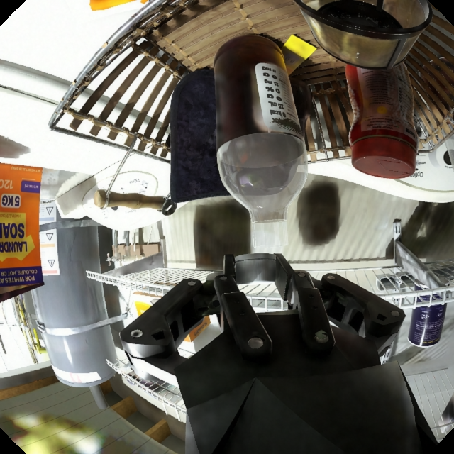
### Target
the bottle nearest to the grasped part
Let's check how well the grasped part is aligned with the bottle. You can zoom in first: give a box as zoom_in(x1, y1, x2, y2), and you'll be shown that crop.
zoom_in(190, 220, 300, 330)
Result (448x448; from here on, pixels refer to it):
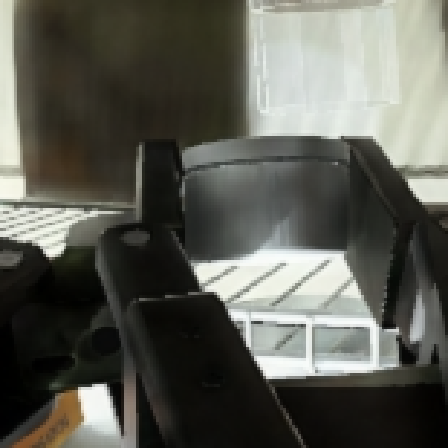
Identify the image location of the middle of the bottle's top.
[328, 107]
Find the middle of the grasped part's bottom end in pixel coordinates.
[264, 150]
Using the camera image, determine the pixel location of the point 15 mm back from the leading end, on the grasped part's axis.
[268, 230]
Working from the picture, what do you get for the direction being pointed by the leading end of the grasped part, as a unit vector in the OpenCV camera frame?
[-0.03, -0.95, 0.30]
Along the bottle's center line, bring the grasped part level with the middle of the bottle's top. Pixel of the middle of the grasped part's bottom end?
[262, 110]
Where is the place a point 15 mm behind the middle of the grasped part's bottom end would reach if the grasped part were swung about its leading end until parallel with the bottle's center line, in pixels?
[269, 229]
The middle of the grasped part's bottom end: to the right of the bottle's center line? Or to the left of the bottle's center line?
left
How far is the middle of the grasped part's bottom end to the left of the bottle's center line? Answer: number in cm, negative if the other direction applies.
+1.2
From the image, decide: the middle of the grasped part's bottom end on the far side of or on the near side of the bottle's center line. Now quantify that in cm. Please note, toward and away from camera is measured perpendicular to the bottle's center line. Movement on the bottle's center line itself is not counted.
Unclear from this view: somewhere between 1.3 cm to the near side and 1.5 cm to the far side. I'd look again from closer, or from another side.
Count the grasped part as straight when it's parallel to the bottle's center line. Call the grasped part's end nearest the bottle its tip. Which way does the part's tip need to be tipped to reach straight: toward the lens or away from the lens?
Toward the lens, by 15°.
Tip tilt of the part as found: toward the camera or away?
As found, the tip is tilted 15° away from the camera.
